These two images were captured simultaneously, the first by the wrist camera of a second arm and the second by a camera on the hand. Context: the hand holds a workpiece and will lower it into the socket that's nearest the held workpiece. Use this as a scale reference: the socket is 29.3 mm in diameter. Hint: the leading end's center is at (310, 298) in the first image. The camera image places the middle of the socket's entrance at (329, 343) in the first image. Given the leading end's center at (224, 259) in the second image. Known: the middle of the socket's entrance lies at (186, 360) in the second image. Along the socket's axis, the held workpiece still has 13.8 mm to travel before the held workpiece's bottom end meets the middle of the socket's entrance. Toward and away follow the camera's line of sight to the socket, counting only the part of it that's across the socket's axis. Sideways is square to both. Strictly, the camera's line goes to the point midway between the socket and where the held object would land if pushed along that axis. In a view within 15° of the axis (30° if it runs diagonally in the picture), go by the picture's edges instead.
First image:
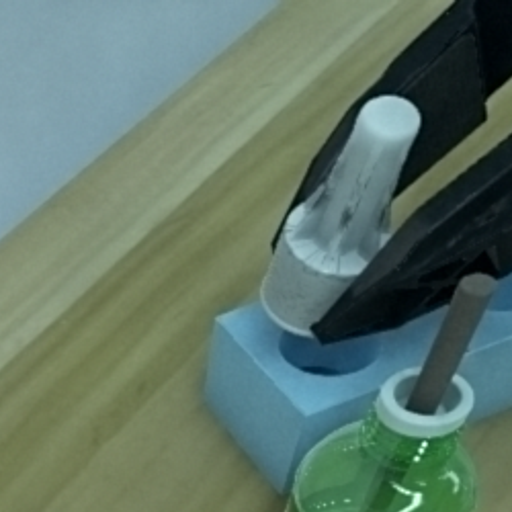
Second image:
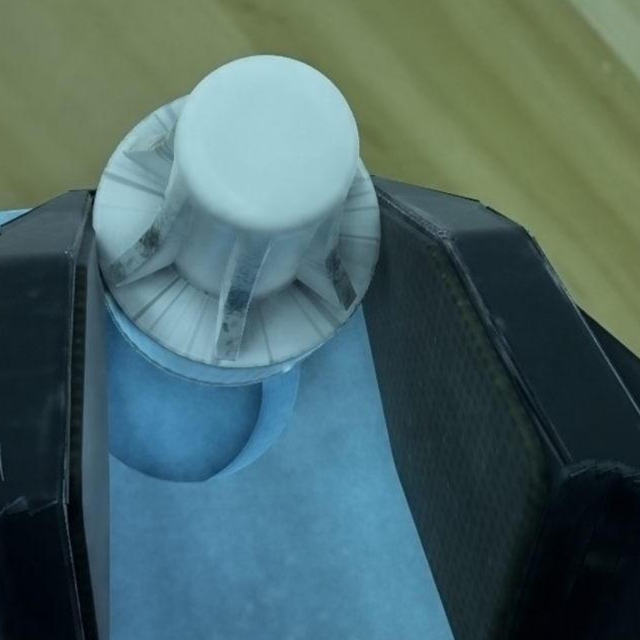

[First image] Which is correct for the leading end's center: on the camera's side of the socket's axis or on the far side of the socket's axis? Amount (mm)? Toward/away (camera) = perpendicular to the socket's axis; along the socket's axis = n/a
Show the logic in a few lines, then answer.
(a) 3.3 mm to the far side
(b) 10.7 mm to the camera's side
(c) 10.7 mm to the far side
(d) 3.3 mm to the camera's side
The first image: leading end at (310, 298), socket at (329, 343)
The second image: leading end at (224, 259), socket at (186, 360)
Let g be the gap along the axis, d the offset away from the first image's camera, and s the offset to the right in the first image
s ≈ -8.6 mm
In the first image it looks 9.8 mm out along the axis: 0.84 g + 0.54 d + 0.01 s = 9.8
In the second image it looks -5.7 mm across the axis (down is positive): 0.95 d + 0.3 s = -5.7
Solving: g = 13.9 mm, d = -3.3 mm
Answer: d

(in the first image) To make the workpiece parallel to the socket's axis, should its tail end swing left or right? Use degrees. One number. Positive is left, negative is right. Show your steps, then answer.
Leading end at (310, 298)
30 mm back along its center line: (363, 178)
If it were straight, that would be at (345, 167)
The difference has a component of 21.1 px right
At about 4.39 px/mm, that's 21.1 / 4.39 = 4.8 mm
Its tail end leans asin(4.8 / 30) = 9° that way, so its leading end points left
Answer: 9

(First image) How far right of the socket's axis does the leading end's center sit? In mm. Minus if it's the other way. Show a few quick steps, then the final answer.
Leading end at (310, 298), socket at (329, 343)
Gap along the axis ≈ 13.8 mm
Pushed straight in, it lands at (297, 347)
Its miss has a component of 30.0 px left
Scale that way ≈ 3.49 px/mm
Offset = 30.0 / 3.49 = 8.6 mm
Answer: -8.6

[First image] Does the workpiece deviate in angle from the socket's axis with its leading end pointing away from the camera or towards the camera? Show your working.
If it were straight, the workpiece would be seen about 60° from end-on
It's seen about 54° from end-on
Its tail end leans 60 - 54 = 6° towards the camera, so its leading end points away from the camera
Answer: Away
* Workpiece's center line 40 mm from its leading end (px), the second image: (265, 149)
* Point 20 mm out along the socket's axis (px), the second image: (225, 325)
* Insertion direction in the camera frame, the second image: [-0.22, 0.27, 0.94]
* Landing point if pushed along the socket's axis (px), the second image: (198, 290)
